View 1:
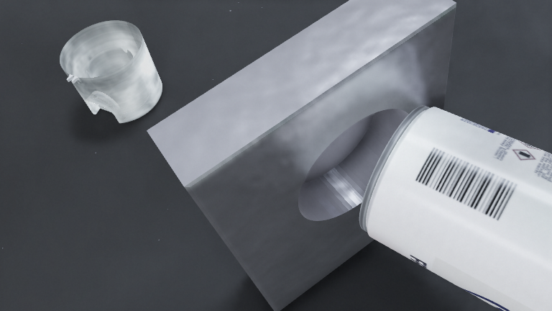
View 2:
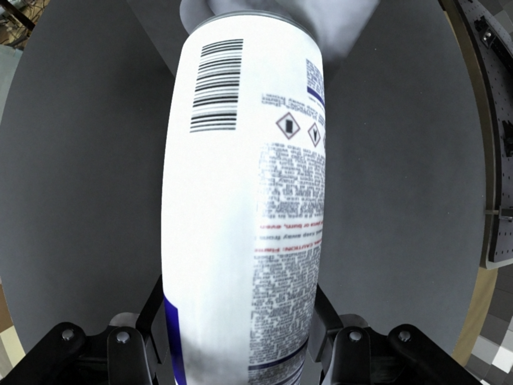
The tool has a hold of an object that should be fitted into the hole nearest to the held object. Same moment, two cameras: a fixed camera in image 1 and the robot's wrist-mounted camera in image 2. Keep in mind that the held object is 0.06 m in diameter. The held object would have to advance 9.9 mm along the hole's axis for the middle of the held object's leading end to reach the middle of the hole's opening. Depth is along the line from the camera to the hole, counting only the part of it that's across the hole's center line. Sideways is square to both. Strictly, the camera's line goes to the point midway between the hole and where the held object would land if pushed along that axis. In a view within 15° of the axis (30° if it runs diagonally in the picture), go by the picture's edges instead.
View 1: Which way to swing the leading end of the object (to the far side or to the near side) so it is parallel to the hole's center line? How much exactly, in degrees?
far side, 9°
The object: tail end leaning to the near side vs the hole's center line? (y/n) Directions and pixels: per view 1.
no
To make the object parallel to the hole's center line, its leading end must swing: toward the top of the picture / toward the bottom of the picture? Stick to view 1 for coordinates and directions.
up
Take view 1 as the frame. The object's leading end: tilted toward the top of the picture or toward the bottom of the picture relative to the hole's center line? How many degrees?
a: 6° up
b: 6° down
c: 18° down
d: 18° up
c
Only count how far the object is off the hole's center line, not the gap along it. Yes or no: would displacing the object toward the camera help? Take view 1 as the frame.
Yes
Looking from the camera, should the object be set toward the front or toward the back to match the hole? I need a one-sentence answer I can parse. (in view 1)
It should be set toward the front.
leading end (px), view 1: (394, 168)
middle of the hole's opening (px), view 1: (357, 168)
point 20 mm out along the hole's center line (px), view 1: (389, 200)
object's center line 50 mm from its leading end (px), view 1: (513, 226)
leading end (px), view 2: (251, 54)
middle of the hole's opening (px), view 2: (237, 33)
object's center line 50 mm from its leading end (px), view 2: (244, 165)
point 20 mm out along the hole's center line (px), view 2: (218, 63)
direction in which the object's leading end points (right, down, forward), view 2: [0.05, -1.00, 0.02]
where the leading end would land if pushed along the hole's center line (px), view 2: (260, 40)
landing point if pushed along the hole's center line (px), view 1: (378, 153)
